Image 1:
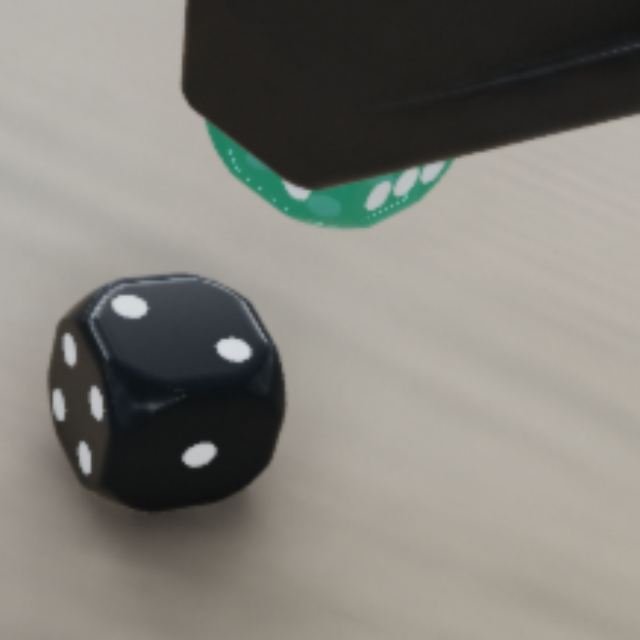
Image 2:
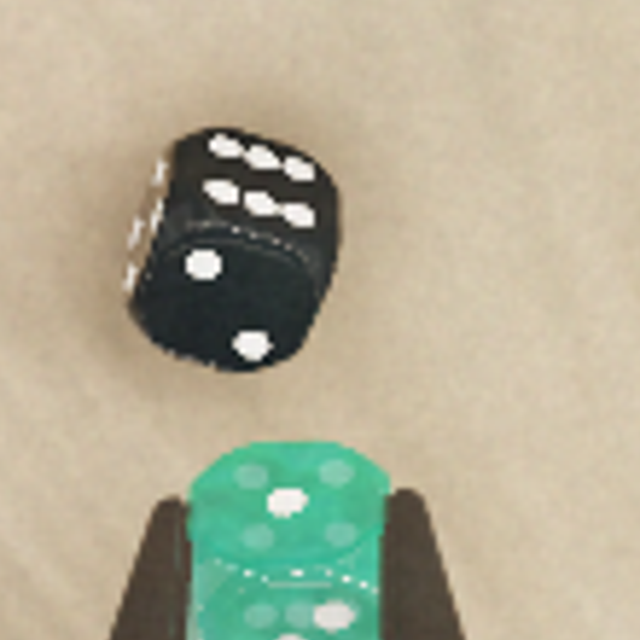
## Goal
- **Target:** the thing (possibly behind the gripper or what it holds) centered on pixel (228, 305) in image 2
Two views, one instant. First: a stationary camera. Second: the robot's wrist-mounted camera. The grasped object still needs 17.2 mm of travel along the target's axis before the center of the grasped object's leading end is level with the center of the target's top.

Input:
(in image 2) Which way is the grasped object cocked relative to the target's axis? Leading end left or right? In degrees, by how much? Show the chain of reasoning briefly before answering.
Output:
Leading end at [296, 505]
10 mm back along its center line: [293, 606]
If it were straight, that would be at [294, 604]
The difference has a component of 1.8 px left
At about 14.71 px/mm, that's 1.8 / 14.71 = 0.1 mm
Its tail end leans asin(0.1 / 10) = 1° that way, so its leading end points right
Answer: Right, 1°
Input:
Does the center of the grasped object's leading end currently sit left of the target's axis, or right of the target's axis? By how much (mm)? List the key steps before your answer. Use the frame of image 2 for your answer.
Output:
Leading end at [296, 505], target at [228, 305]
Gap along the axis ≈ 17.2 mm
Pushed straight on, it lands at [298, 352]
Its miss has a component of 71.1 px right
Scale that way ≈ 13.18 px/mm
Offset = 71.1 / 13.18 = 5.4 mm
Answer: Right, 5.4 mm
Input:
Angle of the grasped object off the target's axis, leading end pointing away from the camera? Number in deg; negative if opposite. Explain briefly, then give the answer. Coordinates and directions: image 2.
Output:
If it were straight, the grasped object would be seen about 43° from end-on
It's seen about 43° from end-on
Its tail end leans 43 - 43 = 0°
Answer: 0
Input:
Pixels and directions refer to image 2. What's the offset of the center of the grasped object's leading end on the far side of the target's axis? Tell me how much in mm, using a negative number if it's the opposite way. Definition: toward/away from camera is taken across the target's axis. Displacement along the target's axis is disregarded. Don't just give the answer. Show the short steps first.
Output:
Image 2: leading end at [296, 505], target at [228, 305]
Image 1: leading end at [321, 170], target at [182, 327]
Let g be the gap along the axis, d the offset away from image 2's camera, and s the offset to the right in image 2
s ≈ 5.4 mm
In image 2 it looks 14.0 mm out along the axis: 0.61 g + 0.79 d - 0.02 s = 14.0
In image 1 it looks 13.6 mm out along the axis: 0.75 g - 0.45 d + 0.48 s = 13.6
Solving: g = 17.4 mm, d = 4.5 mm
Answer: 4.5
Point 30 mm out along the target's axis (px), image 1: [258, 9]
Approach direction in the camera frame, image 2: [0.04, -0.59, 0.80]
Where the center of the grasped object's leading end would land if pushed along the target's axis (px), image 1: [275, 340]
